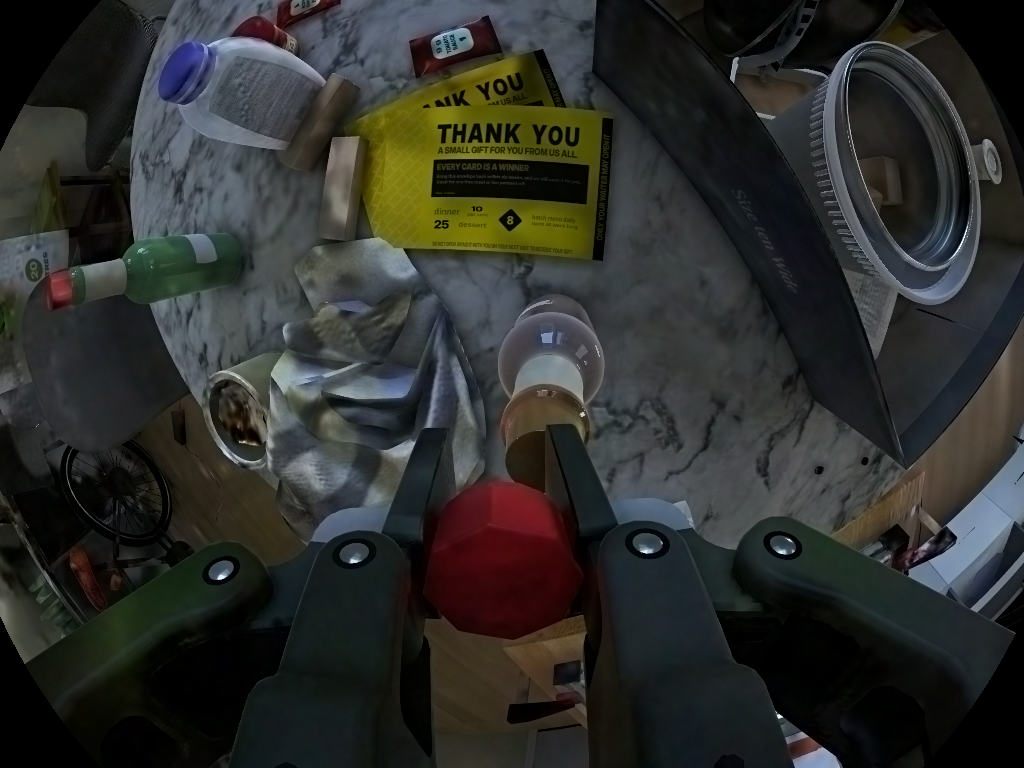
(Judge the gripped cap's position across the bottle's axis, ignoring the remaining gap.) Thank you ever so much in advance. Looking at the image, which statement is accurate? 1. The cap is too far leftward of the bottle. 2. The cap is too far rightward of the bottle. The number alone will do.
1

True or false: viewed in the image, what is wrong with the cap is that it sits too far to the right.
False

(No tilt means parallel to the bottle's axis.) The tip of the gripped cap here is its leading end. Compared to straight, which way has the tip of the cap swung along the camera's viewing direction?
Away from the camera

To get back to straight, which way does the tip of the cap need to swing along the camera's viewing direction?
Toward the camera

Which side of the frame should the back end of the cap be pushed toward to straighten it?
Left

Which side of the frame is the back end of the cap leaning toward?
Right

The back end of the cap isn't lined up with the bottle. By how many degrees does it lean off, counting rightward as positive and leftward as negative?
+8°

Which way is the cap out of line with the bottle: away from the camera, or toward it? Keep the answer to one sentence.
It is out of line toward the camera.

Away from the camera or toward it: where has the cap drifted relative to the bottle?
Toward it

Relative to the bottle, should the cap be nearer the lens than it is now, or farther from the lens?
Farther
